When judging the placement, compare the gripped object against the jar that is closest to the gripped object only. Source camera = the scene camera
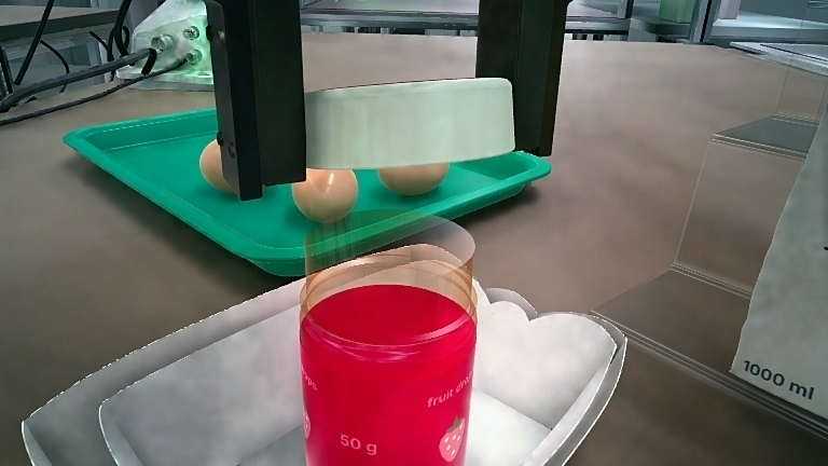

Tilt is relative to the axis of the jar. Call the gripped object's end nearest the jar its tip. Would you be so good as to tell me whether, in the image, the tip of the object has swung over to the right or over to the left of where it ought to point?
It has swung 6° over to the right.
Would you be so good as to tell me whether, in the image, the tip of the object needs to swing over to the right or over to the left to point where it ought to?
It needs to swing 6° over to the left.
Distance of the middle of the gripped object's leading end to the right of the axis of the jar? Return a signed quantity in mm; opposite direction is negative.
4.3
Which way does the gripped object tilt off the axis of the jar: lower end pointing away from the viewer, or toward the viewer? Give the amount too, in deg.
12° toward
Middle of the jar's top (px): (390, 240)
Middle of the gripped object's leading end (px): (407, 156)
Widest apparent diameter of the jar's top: 171 px
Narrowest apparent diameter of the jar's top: 73 px
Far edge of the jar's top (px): (391, 208)
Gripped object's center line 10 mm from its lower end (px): (404, 117)
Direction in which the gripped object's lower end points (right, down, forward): [0.07, 0.97, 0.21]
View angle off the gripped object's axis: 85°
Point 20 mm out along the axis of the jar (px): (390, 171)
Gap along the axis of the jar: 24.6 mm
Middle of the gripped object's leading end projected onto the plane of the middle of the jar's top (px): (405, 241)
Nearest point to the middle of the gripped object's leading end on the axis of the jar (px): (391, 154)
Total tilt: 13°
